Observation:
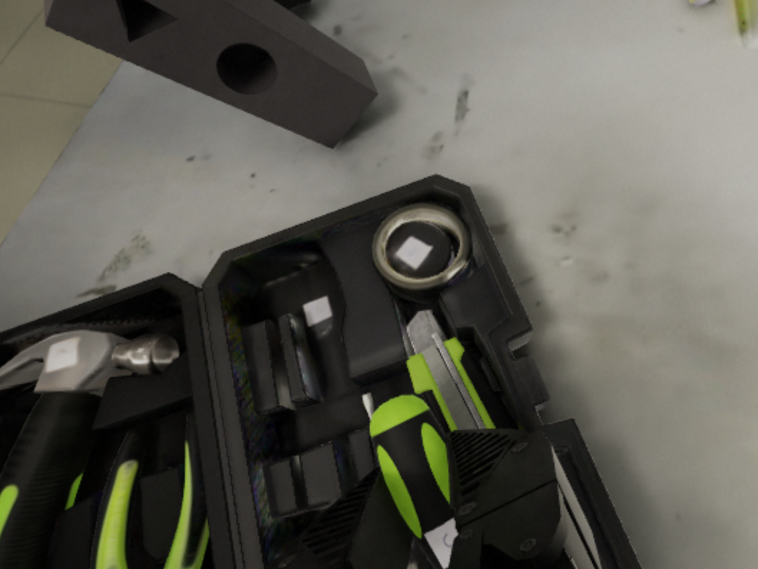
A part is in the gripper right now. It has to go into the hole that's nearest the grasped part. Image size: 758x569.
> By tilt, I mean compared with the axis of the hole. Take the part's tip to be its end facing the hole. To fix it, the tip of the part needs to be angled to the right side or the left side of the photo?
It needs to be angled to the right side.

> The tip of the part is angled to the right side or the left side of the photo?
It is angled to the left side.

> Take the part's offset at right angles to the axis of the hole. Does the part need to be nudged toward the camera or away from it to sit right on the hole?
Away from it

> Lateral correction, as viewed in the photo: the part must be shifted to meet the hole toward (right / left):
Left

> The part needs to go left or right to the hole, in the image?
Left

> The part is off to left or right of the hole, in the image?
Right

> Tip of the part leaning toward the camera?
Yes
